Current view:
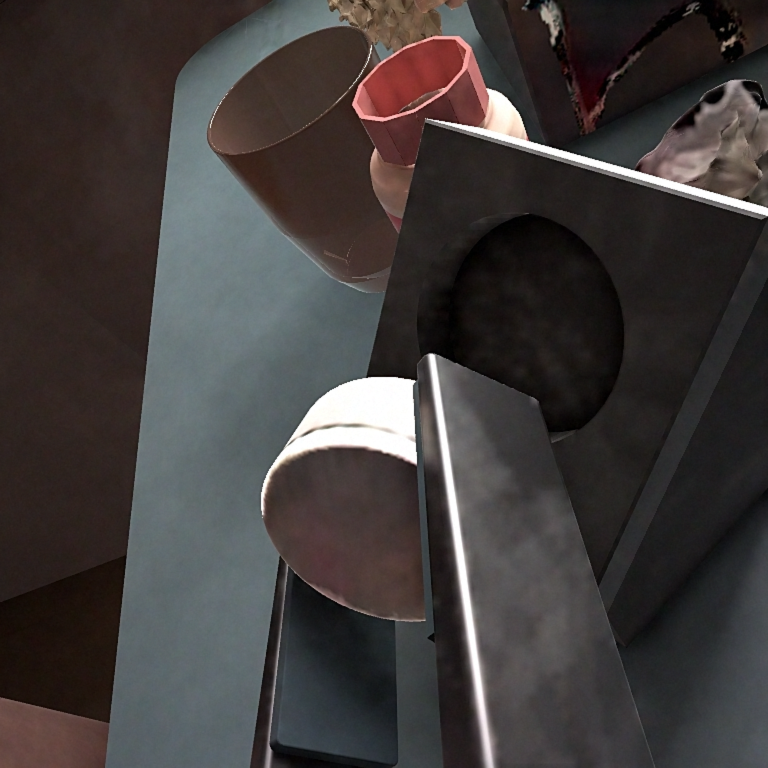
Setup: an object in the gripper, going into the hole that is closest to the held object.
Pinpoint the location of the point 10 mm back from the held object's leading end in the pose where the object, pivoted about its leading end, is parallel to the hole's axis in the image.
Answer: [367, 483]

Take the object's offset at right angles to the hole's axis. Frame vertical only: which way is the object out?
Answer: Toward the bottom

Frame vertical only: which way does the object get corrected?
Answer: Toward the top

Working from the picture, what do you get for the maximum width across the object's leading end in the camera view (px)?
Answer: 220

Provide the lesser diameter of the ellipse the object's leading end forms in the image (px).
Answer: 163

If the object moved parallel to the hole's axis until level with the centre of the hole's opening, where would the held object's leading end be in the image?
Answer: [459, 442]

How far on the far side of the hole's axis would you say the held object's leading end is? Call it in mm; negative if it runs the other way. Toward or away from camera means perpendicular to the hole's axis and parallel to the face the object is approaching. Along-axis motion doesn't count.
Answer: +19.9

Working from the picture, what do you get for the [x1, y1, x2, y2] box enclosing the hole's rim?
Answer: [416, 212, 624, 446]

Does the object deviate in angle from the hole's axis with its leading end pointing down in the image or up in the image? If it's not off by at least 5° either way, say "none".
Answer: up

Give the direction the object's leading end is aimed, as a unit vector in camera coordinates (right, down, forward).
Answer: [0.29, -0.53, 0.80]

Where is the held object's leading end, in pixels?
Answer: [403, 467]

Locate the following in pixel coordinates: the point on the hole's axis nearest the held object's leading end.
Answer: [451, 347]

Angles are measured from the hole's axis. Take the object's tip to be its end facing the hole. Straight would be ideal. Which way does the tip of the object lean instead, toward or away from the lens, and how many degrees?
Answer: Away from the lens, 13°

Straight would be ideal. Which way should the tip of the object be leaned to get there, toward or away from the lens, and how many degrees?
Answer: Toward the lens, 13°

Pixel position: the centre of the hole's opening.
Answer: [508, 333]
